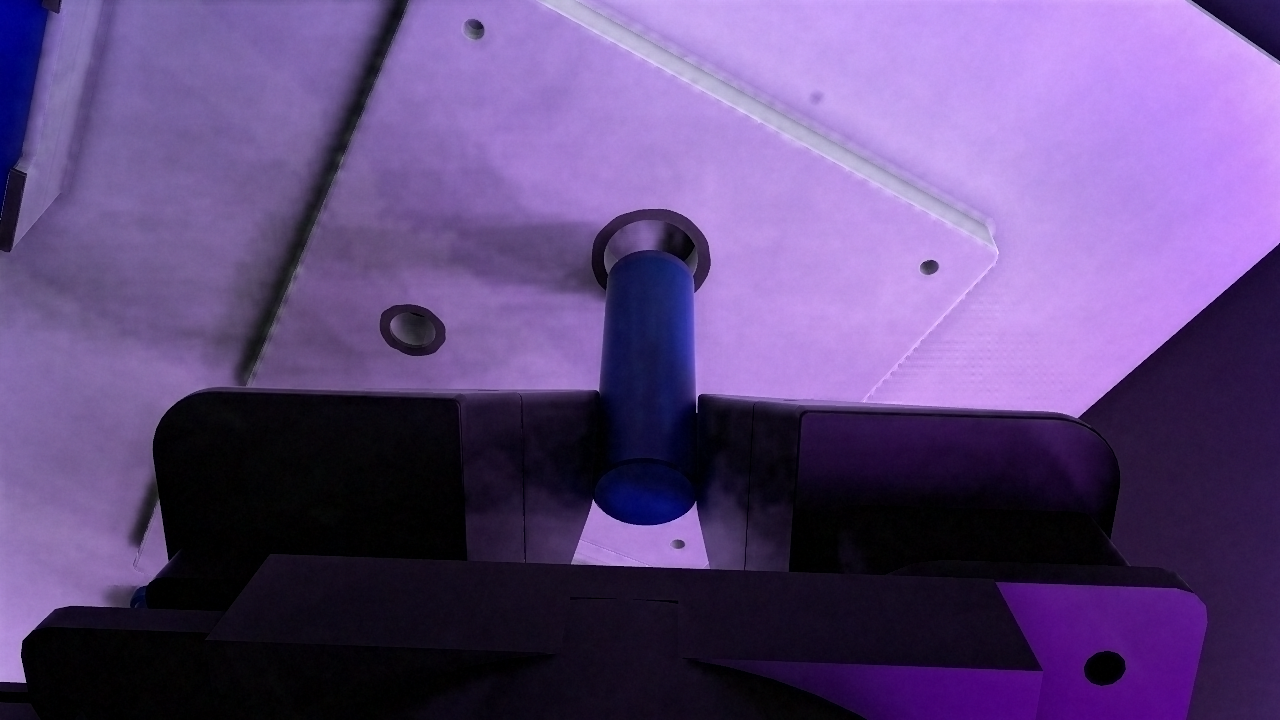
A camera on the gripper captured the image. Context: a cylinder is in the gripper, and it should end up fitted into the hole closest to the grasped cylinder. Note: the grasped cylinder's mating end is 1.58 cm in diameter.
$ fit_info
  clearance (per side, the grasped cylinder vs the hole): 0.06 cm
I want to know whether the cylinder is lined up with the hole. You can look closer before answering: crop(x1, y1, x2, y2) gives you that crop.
crop(500, 190, 870, 560)
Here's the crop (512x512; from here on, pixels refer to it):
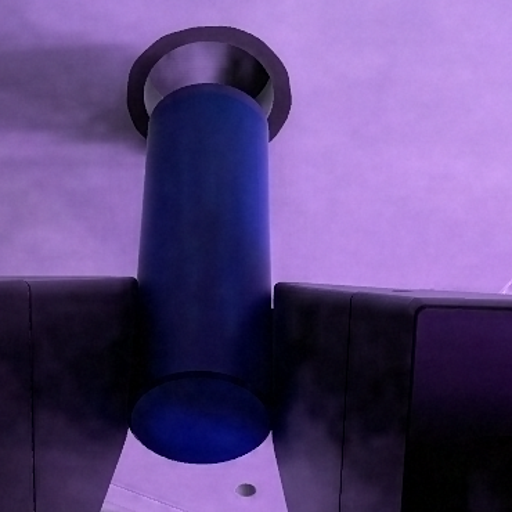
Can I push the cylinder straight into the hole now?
Not yet. Tilt the cylinder's rear end 4° to the near side, pivoting on its leading end. Shift the cylinder 3 mm to the near side. Then guide it straight in.
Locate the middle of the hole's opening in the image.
(208, 96)
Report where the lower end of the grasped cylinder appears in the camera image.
(208, 128)
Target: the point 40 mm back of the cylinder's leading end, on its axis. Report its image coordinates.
(202, 358)
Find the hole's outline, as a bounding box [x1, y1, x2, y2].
[143, 41, 273, 148]
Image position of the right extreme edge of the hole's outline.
(274, 97)
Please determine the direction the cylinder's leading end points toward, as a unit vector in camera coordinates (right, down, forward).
[0.02, -0.70, 0.72]
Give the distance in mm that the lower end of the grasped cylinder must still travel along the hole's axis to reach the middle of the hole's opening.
3 mm
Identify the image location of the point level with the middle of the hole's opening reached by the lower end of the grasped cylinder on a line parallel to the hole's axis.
(208, 113)
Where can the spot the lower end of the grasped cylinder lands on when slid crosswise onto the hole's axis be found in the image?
(208, 110)
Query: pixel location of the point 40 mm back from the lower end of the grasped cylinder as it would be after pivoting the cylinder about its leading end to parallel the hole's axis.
(204, 341)
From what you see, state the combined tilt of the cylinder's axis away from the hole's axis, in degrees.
4°
